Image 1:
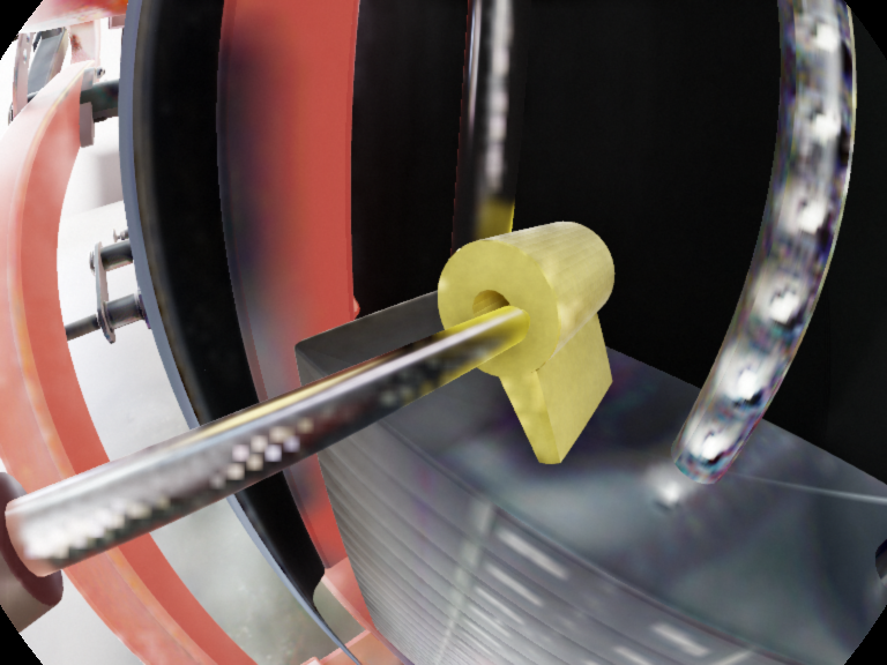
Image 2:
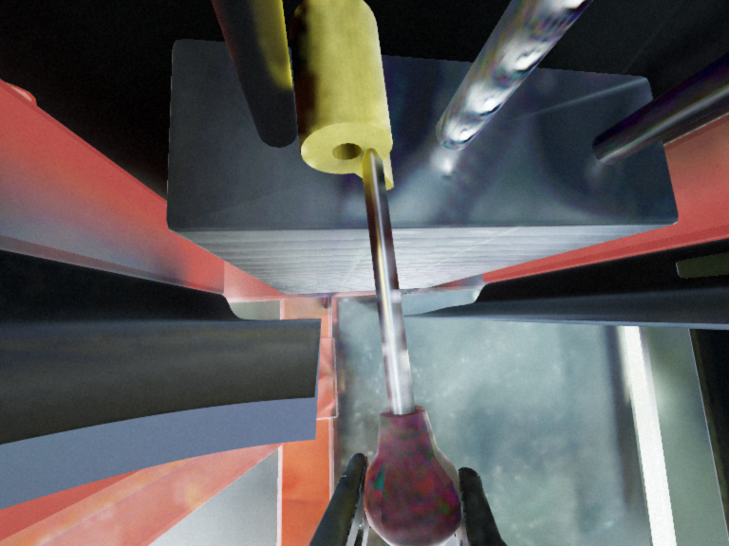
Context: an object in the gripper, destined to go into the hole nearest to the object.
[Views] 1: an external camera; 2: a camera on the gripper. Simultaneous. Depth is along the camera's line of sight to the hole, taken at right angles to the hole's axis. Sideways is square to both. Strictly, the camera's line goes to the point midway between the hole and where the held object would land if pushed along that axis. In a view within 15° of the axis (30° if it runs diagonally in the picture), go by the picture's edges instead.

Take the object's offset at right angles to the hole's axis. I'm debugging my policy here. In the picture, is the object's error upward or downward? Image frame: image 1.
Downward

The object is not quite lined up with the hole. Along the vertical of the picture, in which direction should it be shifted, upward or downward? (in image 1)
Upward

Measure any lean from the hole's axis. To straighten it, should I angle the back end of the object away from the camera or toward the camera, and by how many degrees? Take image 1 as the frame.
Away from the camera, 3 degrees

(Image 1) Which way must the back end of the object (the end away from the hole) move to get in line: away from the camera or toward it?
Away from the camera

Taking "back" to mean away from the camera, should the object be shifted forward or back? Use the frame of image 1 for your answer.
back

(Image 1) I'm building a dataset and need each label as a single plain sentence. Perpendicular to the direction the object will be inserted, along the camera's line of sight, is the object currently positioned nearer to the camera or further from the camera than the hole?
It is positioned nearer to the camera.

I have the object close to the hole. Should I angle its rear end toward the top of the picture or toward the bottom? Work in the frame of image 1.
Bottom
